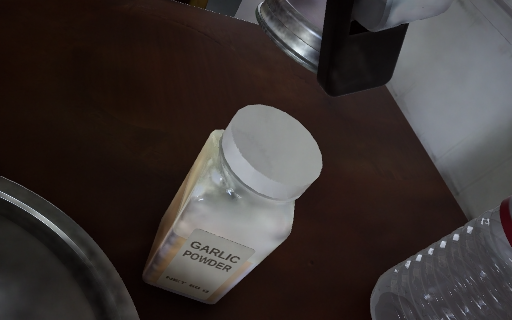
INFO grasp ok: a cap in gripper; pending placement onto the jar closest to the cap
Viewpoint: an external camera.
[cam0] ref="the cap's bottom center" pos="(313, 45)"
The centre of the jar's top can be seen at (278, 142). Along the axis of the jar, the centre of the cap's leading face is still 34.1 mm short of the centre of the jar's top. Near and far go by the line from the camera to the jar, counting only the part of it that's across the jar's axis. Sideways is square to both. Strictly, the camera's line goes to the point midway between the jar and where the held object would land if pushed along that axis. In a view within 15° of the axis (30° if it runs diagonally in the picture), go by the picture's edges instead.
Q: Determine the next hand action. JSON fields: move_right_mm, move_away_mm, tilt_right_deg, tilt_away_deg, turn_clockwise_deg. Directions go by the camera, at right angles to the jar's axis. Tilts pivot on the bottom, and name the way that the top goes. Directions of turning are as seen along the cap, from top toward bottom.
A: {"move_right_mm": 10.5, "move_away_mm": -9.4, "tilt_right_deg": 1, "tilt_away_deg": -7, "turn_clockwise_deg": 0}
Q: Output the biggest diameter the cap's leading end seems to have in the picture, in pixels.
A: 135
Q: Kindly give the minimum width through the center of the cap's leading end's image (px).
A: 43
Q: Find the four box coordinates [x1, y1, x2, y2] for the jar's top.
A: [231, 104, 322, 185]
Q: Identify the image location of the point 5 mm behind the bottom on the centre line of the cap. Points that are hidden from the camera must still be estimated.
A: (321, 32)
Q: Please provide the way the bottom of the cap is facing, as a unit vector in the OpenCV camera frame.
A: [-0.47, 0.66, 0.58]
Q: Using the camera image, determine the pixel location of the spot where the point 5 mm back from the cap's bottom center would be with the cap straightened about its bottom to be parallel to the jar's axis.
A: (321, 32)
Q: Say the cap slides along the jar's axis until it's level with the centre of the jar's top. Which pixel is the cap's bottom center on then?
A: (265, 114)
